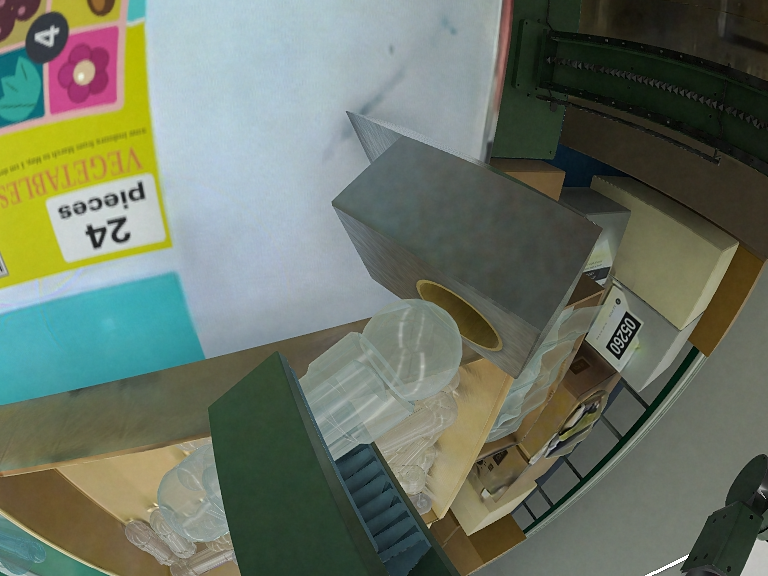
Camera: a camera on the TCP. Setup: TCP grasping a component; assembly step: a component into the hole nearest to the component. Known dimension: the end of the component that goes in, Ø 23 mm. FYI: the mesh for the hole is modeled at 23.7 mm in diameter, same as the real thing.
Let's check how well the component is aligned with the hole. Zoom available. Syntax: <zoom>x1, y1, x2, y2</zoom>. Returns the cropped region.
<zoom>250, 210, 580, 540</zoom>
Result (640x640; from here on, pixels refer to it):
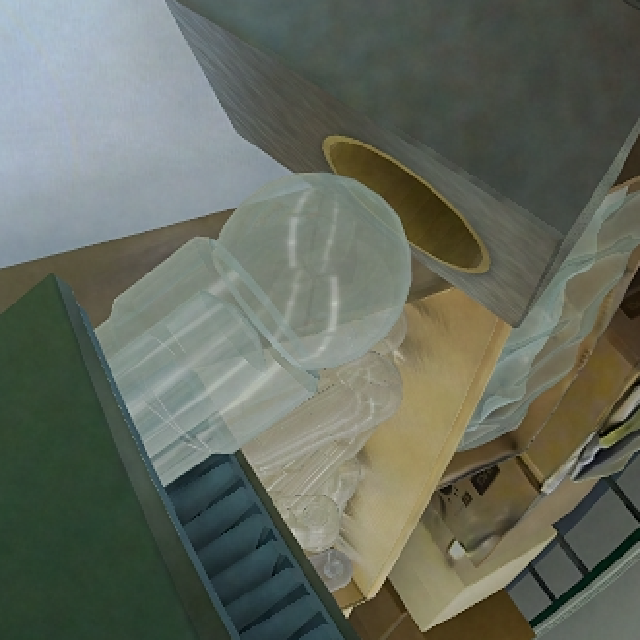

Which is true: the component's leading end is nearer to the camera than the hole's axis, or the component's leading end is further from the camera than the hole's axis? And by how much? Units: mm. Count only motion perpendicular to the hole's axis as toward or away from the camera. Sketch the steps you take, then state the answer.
Leading end at (389, 209), hole at (403, 207)
Gap along the axis ≈ 2.2 mm
Pushed straight in, it lands at (400, 195)
Its miss has a component of 8.0 px nearer to the camera
Scale that way ≈ 2.34 px/mm
Offset = 8.0 / 2.34 = 3.4 mm
Answer: 3.4 mm nearer

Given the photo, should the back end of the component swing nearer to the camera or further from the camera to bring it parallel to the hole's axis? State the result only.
nearer

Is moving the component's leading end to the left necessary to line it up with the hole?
no

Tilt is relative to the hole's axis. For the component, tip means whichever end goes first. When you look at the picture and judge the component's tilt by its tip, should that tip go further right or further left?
The tip should go further left.

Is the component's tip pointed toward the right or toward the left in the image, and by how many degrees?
Toward the right, 12°

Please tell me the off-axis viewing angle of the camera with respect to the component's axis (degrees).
84

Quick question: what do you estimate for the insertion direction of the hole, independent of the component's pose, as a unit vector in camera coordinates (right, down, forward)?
[0.65, -0.73, 0.21]

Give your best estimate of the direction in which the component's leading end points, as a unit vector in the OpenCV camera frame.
[0.79, -0.62, 0.02]
